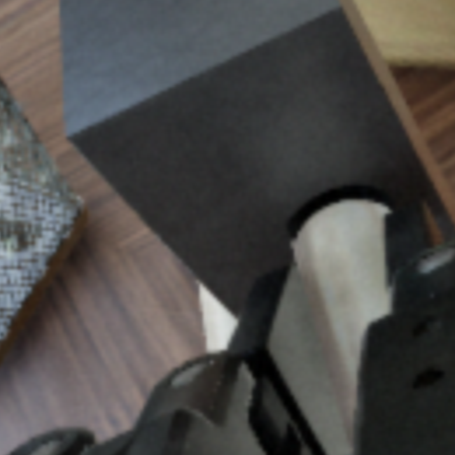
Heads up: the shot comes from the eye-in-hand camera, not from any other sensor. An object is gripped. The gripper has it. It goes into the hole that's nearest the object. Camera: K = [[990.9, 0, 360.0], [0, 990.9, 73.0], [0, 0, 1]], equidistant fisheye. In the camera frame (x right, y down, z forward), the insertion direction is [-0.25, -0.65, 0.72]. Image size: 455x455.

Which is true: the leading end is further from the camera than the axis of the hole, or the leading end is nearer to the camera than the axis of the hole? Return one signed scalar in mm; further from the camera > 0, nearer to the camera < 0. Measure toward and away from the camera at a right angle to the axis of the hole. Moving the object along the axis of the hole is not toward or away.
-0.8
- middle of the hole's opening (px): (340, 223)
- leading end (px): (343, 234)
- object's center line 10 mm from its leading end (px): (358, 279)
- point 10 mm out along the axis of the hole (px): (356, 269)
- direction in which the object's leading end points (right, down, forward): [-0.25, -0.58, 0.77]
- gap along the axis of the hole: 3.2 mm
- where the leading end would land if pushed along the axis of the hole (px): (339, 220)
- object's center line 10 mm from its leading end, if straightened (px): (359, 282)
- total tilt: 5 deg
